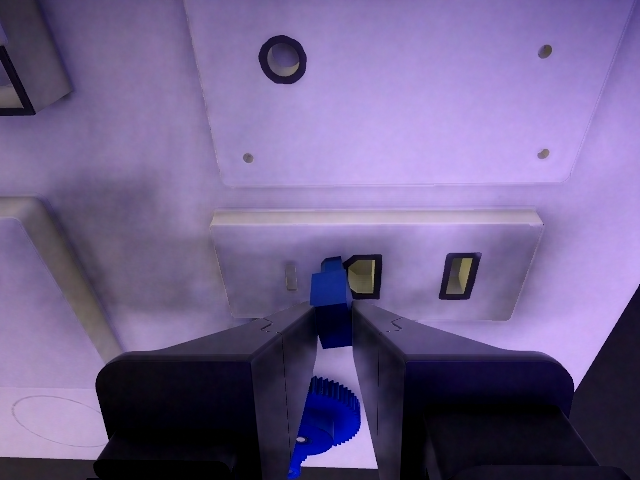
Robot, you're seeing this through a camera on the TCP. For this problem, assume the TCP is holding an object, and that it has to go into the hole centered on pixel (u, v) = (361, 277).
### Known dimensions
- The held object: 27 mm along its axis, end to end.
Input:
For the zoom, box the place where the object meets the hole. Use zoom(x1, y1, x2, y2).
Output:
zoom(270, 220, 410, 360)
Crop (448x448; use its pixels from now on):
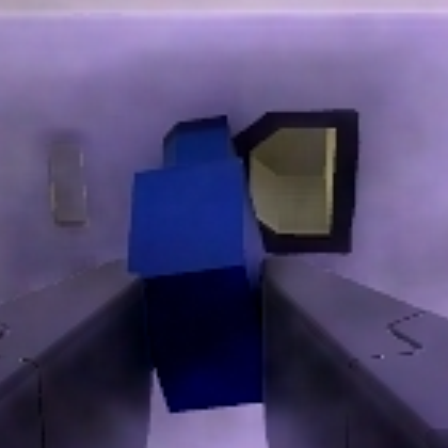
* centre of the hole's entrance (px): (291, 185)
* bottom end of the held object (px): (206, 172)
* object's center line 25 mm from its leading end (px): (205, 330)
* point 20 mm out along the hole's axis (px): (297, 311)
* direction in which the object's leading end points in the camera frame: [0.03, -0.59, 0.80]
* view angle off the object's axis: 41°
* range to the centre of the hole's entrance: 16.1 cm
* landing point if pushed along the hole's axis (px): (206, 166)
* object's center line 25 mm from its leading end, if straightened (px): (202, 335)
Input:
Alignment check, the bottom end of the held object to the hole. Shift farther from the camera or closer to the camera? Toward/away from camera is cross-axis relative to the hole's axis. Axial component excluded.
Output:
farther
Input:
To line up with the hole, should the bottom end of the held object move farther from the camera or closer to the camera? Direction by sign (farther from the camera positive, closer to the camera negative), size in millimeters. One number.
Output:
3
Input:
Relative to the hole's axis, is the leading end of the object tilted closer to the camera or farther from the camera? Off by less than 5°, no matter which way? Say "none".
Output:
none
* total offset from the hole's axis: 11 mm
